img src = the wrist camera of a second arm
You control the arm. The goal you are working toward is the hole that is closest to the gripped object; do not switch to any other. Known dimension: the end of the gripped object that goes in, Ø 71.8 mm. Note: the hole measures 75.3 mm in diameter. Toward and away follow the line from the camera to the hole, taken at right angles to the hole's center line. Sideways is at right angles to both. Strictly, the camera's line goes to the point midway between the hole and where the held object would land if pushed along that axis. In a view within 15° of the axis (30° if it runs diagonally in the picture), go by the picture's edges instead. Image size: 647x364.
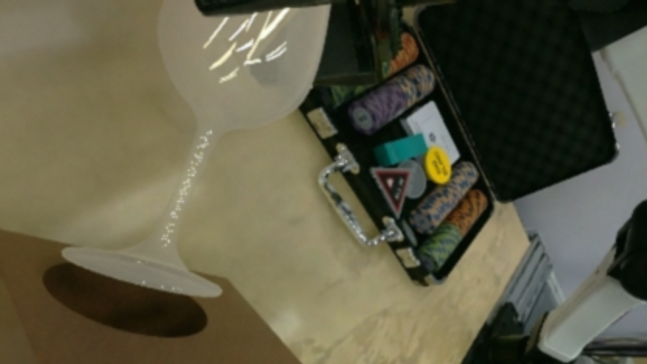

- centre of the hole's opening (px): [134, 298]
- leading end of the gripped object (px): [147, 276]
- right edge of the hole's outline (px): [207, 323]
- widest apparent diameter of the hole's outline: 171 px
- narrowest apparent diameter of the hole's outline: 61 px
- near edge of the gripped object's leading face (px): [139, 285]
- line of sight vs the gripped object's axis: 81°
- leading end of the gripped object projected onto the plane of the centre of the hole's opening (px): [134, 298]
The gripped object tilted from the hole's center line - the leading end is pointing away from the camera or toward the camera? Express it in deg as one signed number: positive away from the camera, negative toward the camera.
-14
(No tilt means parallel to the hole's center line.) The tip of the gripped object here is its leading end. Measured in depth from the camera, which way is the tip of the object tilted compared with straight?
Toward the camera
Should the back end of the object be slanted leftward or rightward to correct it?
It should be slanted rightward.
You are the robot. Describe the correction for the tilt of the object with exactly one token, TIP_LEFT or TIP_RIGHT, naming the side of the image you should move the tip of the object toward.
TIP_LEFT
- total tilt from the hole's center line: 15°
